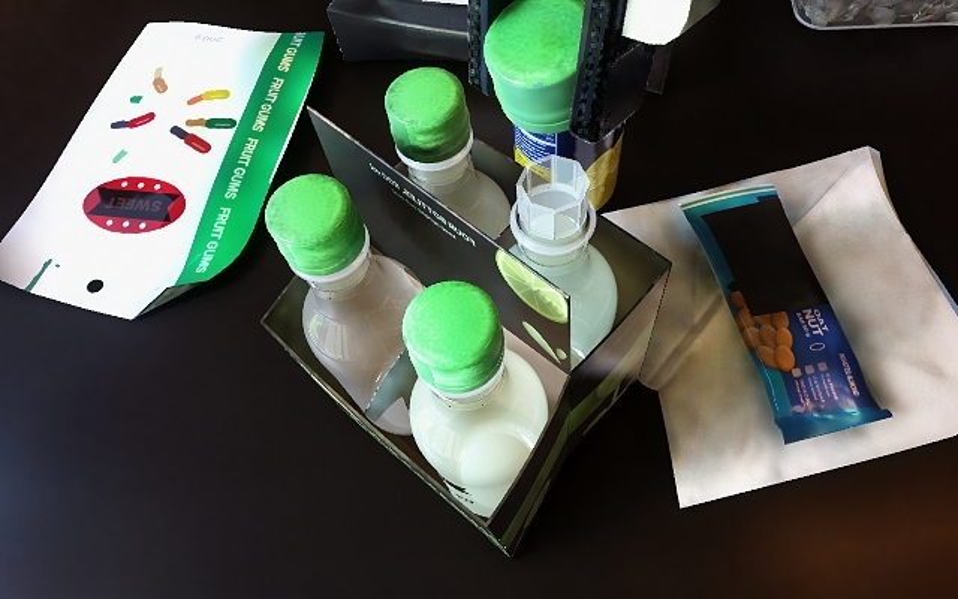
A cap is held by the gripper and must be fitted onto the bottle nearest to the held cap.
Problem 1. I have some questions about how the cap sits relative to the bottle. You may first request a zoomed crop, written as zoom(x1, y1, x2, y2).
zoom(390, 0, 730, 340)
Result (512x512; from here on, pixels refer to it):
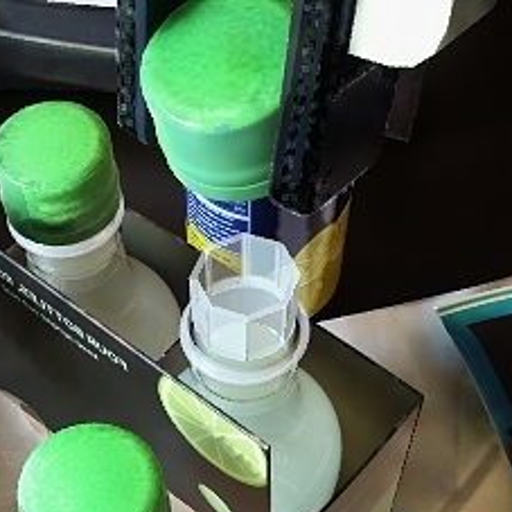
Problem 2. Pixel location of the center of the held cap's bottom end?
(245, 130)
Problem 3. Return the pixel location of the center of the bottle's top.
(244, 275)
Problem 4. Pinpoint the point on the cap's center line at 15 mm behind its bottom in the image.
(227, 65)
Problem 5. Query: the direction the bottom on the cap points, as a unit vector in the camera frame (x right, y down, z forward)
[0.28, 0.31, 0.91]
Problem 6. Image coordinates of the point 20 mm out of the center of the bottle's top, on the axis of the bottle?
(245, 203)
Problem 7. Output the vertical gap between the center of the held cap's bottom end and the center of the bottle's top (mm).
36 mm
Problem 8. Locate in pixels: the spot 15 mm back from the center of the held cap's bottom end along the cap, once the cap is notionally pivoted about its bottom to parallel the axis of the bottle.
(246, 51)
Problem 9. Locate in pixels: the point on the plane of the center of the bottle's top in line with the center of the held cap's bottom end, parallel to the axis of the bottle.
(244, 274)
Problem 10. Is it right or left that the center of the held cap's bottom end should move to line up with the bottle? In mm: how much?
0 mm
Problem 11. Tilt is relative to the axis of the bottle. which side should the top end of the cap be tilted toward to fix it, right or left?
right
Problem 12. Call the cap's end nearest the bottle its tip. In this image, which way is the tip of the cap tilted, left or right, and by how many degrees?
Right, 10 degrees
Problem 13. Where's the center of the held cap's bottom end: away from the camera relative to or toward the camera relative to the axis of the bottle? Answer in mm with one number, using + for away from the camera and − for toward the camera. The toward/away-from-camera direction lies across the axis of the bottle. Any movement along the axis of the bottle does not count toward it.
0
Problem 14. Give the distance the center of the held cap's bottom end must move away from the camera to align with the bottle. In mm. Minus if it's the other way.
0
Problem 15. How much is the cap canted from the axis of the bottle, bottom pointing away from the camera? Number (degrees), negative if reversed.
+9
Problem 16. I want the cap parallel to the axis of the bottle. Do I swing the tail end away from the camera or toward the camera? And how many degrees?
Away, 9 deg
